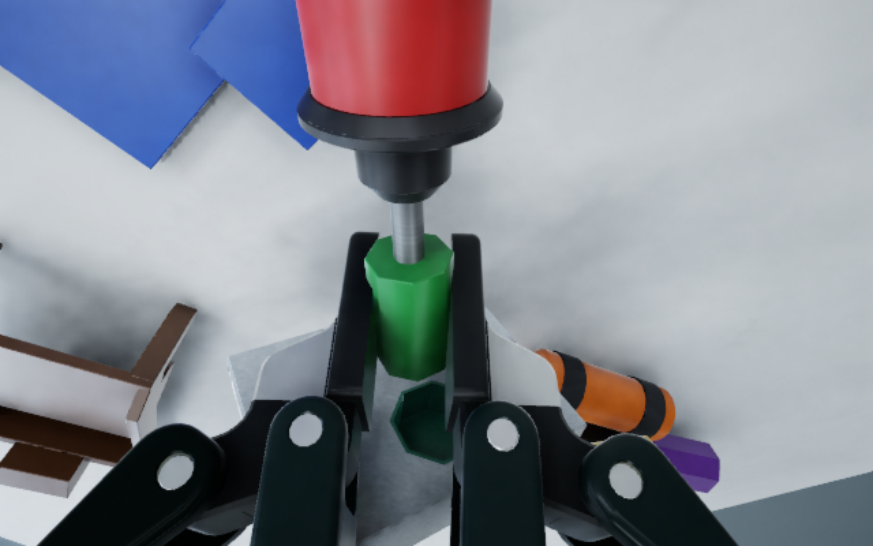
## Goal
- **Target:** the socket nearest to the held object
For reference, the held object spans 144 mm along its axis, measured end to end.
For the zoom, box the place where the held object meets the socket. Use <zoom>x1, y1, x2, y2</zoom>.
<zoom>120, 56, 610, 546</zoom>
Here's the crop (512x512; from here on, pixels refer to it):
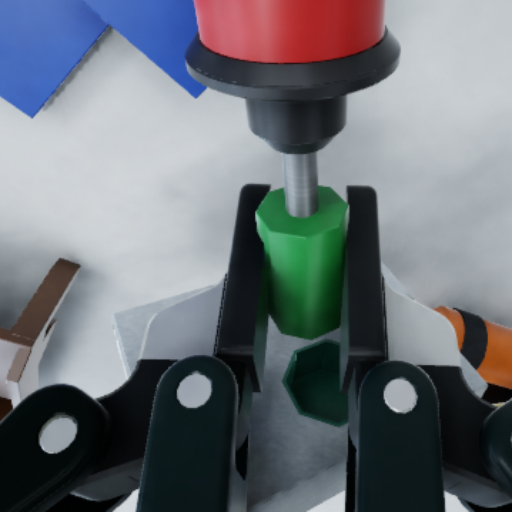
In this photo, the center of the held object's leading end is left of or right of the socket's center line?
Left
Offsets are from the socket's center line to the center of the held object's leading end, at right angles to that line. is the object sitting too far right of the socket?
no
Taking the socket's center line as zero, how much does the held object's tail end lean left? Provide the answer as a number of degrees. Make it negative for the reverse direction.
+8
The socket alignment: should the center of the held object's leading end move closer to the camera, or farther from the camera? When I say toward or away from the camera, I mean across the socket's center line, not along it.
Closer
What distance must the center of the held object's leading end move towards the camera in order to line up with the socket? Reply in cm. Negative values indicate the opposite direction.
+0.5
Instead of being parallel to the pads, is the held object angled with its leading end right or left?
Right
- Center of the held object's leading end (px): (307, 309)
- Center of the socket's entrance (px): (331, 379)
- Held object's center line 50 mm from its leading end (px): (296, 94)
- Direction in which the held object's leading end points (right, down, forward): [0.01, 0.78, 0.63]
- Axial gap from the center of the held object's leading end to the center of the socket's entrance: 1.7 cm
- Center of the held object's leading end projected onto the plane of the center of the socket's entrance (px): (300, 356)
